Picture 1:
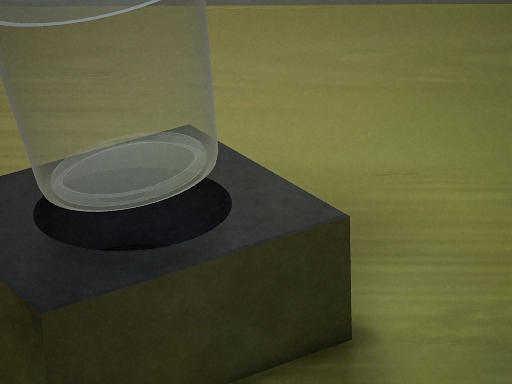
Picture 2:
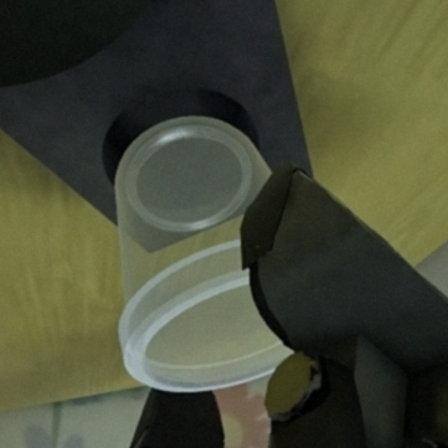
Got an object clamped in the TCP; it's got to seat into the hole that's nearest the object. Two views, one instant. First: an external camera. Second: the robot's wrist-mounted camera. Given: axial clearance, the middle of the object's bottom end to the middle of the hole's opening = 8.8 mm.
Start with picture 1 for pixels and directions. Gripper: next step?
Tilt the object's rear end 7° right, pivoting on its leading end. Then guide it straight in.
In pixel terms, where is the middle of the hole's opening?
(132, 207)
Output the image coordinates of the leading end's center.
(130, 175)
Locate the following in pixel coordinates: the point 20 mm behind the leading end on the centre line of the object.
(114, 99)
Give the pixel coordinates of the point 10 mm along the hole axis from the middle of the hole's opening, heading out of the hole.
(130, 169)
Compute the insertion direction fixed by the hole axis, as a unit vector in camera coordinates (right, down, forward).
[0.03, 0.91, 0.41]
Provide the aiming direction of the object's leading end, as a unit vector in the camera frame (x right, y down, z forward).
[0.16, 0.90, 0.41]
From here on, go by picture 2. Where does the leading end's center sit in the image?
(190, 180)
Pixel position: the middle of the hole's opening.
(184, 158)
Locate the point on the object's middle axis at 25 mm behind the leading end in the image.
(211, 241)
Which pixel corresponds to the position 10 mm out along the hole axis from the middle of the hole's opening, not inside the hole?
(192, 183)
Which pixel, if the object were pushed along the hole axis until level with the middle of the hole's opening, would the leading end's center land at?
(183, 158)
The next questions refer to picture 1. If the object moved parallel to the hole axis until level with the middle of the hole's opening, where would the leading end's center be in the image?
(132, 207)
